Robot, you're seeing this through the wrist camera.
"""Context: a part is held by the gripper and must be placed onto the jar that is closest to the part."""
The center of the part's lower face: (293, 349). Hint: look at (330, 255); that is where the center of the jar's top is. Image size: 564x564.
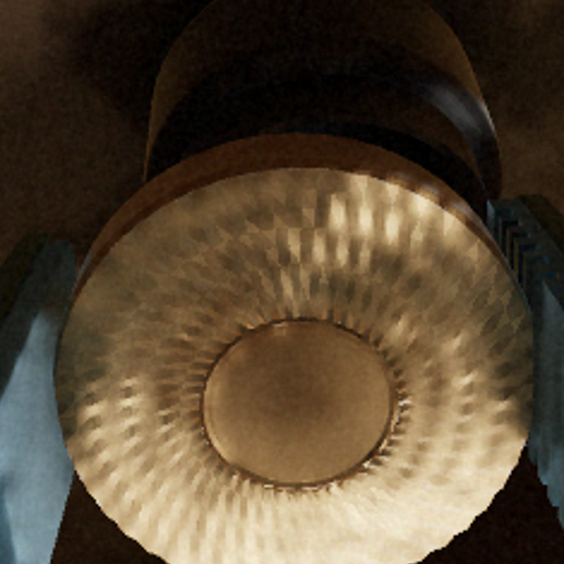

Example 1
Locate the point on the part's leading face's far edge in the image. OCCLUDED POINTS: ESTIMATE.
(314, 534)
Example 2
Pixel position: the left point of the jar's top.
(165, 271)
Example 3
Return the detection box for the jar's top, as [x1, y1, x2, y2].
[166, 115, 496, 371]
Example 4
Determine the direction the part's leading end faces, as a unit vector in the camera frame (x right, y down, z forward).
[-0.03, -0.37, 0.93]
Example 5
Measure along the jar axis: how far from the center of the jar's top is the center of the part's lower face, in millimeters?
22.4 mm
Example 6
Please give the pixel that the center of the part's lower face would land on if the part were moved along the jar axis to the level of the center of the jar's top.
(285, 236)
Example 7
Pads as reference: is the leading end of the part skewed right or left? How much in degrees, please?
0°
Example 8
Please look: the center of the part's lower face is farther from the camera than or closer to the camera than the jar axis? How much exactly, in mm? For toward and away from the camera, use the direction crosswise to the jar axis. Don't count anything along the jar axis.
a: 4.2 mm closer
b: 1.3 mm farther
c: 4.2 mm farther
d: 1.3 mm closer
a
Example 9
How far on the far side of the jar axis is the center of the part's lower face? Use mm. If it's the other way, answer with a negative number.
-4.2
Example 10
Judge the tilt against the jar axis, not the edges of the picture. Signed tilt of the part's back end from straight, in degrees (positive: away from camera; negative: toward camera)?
-17°
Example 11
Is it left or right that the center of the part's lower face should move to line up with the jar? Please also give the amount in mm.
right, 6.0 mm
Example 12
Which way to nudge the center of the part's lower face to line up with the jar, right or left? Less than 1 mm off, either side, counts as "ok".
right
